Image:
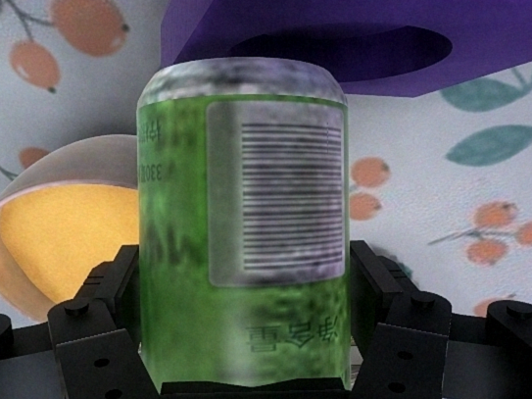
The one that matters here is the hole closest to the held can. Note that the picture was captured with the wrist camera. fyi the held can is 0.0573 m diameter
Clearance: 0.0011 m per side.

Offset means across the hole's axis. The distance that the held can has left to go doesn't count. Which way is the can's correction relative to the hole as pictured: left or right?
Right
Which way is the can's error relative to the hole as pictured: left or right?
Left
